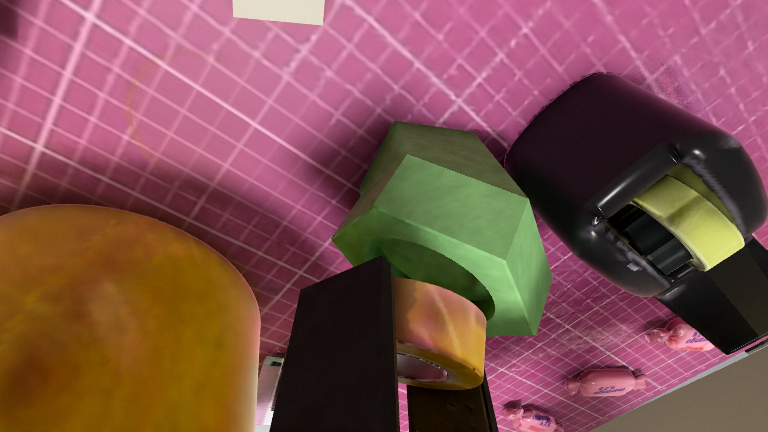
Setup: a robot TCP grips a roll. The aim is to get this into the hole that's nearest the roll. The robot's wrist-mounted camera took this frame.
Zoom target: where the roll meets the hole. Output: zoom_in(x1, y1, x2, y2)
zoom_in(220, 110, 510, 400)
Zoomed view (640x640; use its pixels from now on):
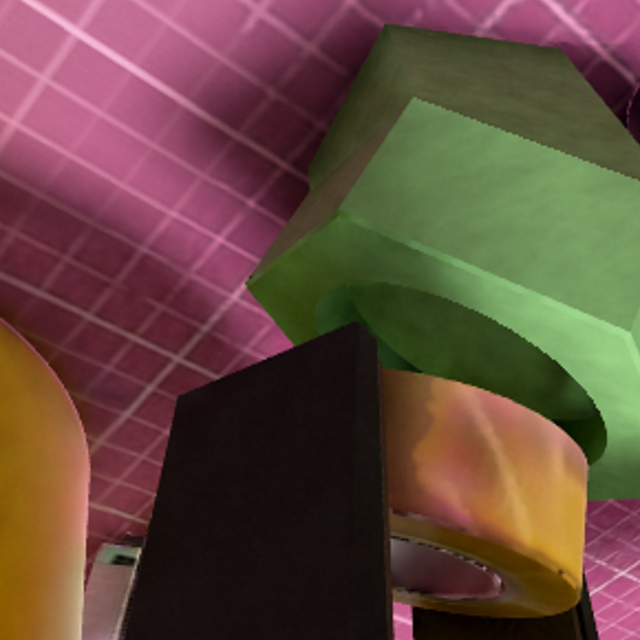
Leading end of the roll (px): (416,444)
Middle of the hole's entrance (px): (451,384)
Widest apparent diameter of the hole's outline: 323 px
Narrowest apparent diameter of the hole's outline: 131 px
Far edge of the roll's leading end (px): (394,491)
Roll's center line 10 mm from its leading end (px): (402,518)
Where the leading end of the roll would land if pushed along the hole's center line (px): (452,370)
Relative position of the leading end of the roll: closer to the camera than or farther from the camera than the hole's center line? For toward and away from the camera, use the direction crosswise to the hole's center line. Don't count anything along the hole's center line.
Closer
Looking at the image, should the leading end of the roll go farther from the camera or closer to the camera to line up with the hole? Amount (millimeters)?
4.5 mm farther
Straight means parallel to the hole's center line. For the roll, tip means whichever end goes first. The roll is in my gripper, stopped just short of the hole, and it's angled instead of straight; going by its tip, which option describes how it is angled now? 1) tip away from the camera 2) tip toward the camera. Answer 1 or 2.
1
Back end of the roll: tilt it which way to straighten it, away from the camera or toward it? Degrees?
Away from the camera, 2°
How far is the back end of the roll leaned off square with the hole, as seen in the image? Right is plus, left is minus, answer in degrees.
15°
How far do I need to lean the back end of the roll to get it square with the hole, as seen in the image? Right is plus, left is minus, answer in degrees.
-15°
